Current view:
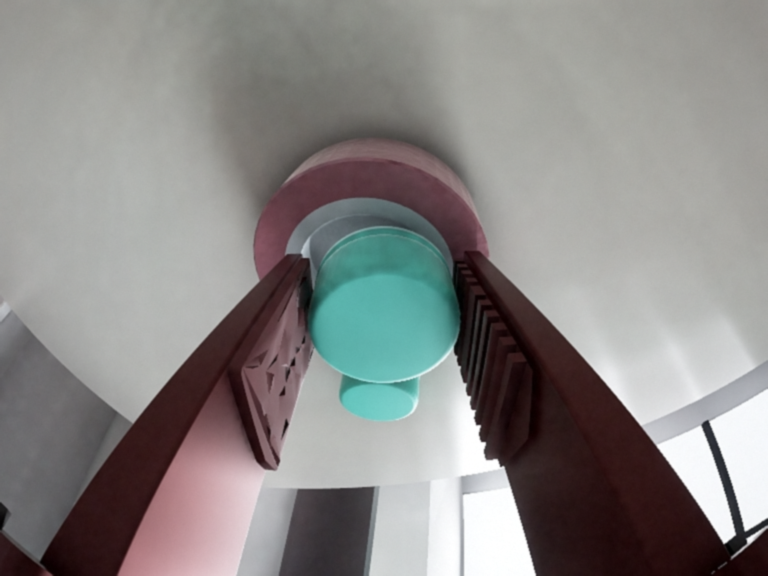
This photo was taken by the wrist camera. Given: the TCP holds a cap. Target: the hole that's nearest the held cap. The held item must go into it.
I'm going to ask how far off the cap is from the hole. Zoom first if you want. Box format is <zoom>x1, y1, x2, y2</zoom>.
<zoom>270, 140, 550, 420</zoom>
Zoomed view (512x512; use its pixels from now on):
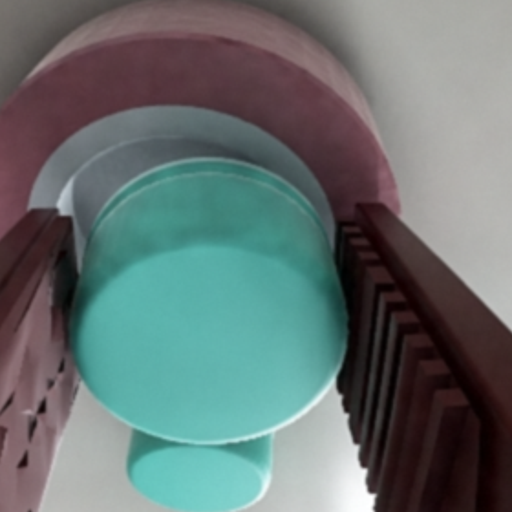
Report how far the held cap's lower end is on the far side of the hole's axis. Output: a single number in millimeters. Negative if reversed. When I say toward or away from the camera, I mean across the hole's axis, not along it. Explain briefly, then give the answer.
Leading end at x=208, y=272, hole at x=177, y=250
Gap along the axis ≈ 4.5 mm
Pushed straight in, it lands at x=210, y=251
Its miss has a component of 4.0 px toward the camera
Scale that way ≈ 5.63 px/mm
Offset = 4.0 / 5.63 = 0.7 mm
Answer: -0.7
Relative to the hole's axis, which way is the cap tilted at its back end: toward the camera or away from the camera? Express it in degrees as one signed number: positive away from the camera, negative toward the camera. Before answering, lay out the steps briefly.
If it were straight, the cap would be seen about 40° from end-on
It's seen about 33° from end-on
Its back end leans 40 - 33 = 7° toward the camera, so its leading end points away from the camera
Answer: -7
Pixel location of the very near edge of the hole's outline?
x=194, y=136
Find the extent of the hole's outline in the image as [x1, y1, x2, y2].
[54, 135, 306, 340]
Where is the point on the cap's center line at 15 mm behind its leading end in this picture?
x=208, y=344
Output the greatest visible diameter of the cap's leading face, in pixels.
245 px
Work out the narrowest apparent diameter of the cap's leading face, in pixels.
206 px
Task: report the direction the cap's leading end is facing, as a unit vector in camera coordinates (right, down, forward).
[-0.01, -0.55, 0.84]
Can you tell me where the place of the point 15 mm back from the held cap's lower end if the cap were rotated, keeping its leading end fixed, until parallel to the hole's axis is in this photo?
x=197, y=353
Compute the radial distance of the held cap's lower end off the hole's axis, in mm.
4.6 mm
